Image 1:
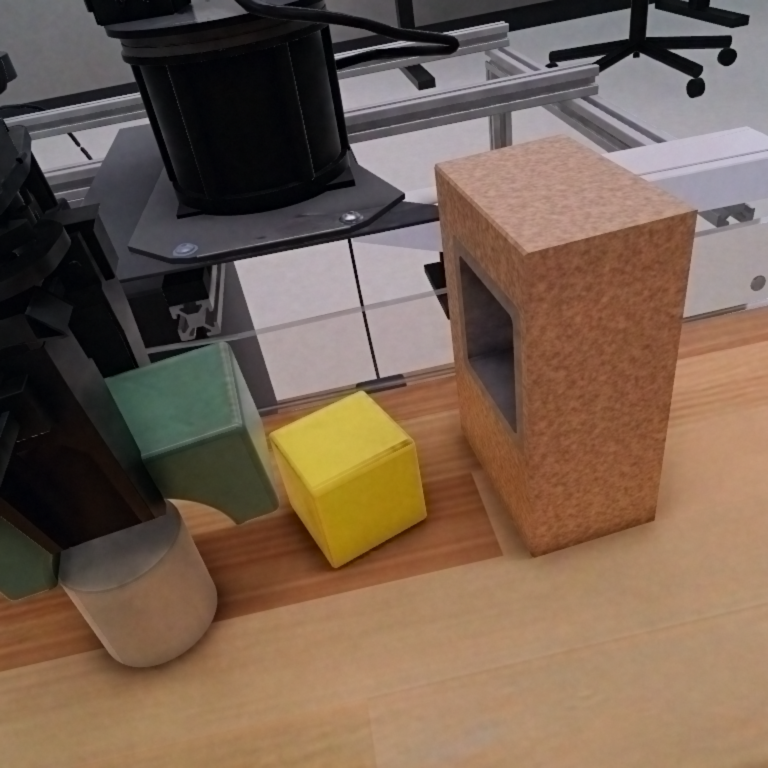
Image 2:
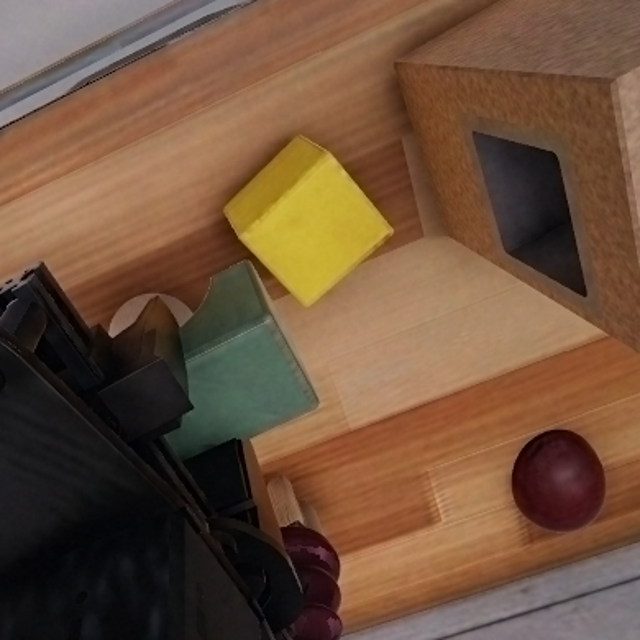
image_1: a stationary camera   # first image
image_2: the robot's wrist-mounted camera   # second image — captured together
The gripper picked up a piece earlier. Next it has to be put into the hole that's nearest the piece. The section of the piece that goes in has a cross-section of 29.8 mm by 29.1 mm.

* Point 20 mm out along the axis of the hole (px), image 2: (436, 255)

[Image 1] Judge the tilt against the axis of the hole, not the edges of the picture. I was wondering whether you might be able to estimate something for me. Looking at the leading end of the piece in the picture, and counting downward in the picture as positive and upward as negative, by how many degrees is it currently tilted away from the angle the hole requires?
-3°

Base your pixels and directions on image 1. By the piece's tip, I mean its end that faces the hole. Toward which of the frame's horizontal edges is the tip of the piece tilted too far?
Toward the top edge
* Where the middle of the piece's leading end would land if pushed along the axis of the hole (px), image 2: (518, 212)

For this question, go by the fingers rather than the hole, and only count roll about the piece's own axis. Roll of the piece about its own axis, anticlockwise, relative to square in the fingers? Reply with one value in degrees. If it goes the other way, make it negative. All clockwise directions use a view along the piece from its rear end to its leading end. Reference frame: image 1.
-8

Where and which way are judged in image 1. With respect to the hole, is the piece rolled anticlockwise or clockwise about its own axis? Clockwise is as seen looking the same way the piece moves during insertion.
Clockwise
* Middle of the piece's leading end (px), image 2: (284, 330)
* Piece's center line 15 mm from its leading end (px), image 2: (228, 357)
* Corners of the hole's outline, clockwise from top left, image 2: (470, 130), (557, 152), (588, 299), (504, 252)
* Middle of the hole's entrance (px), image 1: (487, 343)
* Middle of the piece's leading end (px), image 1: (255, 423)
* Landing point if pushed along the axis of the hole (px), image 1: (490, 359)

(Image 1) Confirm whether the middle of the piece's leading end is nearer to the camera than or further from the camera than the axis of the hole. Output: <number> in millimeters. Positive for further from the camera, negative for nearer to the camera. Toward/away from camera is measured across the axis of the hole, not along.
0.9
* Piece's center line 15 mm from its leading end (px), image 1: (190, 444)
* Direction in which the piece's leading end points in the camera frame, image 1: [0.95, -0.31, 0.10]
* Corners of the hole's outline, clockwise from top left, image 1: (458, 253), (512, 318), (517, 436), (468, 361)

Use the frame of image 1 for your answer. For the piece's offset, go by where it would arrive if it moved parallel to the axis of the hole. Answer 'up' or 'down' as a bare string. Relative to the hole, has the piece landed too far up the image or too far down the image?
down

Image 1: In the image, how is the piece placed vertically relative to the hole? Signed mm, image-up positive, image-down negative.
-3.9 mm
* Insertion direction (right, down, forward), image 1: [0.96, -0.26, 0.11]
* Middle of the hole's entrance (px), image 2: (526, 210)
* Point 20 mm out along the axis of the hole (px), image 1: (405, 365)

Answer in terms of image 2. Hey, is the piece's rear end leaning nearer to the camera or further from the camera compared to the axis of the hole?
Further

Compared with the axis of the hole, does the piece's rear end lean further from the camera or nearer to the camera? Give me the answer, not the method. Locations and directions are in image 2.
Further
